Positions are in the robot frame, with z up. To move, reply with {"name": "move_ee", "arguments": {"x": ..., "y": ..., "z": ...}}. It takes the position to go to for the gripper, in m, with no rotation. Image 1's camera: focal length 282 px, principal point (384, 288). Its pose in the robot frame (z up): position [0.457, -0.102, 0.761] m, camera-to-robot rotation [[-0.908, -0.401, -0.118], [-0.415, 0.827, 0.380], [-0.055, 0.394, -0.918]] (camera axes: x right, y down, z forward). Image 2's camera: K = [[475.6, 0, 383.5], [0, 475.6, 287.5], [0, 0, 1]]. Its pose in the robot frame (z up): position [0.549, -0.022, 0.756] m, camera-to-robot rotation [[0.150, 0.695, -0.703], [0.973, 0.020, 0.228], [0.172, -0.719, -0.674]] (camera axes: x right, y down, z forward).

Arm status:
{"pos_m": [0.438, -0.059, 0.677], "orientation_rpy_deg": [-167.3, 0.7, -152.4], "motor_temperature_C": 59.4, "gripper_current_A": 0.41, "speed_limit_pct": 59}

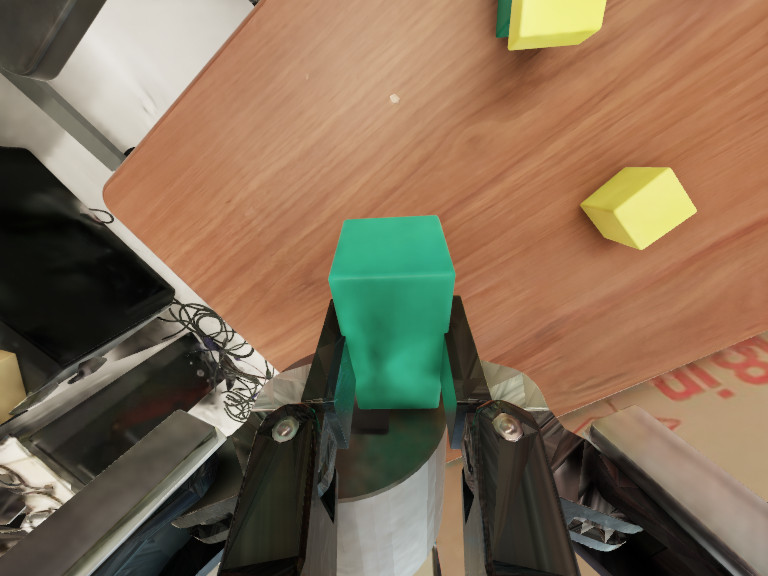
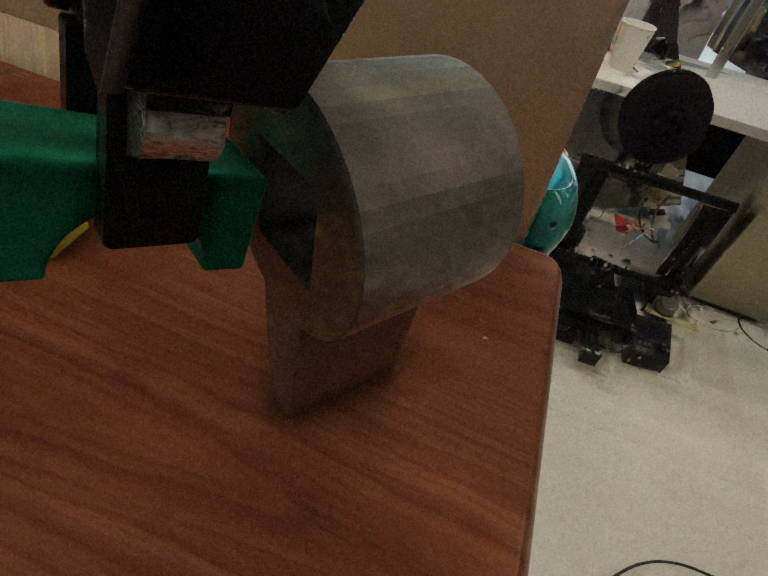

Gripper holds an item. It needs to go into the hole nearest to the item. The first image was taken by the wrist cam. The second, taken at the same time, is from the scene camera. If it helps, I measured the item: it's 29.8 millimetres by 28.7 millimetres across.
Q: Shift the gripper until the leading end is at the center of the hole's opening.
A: {"name": "move_ee", "arguments": {"x": 0.452, "y": -0.045, "z": 0.683}}

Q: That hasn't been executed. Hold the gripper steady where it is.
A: {"name": "move_ee", "arguments": {"x": 0.438, "y": -0.059, "z": 0.677}}

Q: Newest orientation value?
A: [-167.3, 0.7, -152.4]
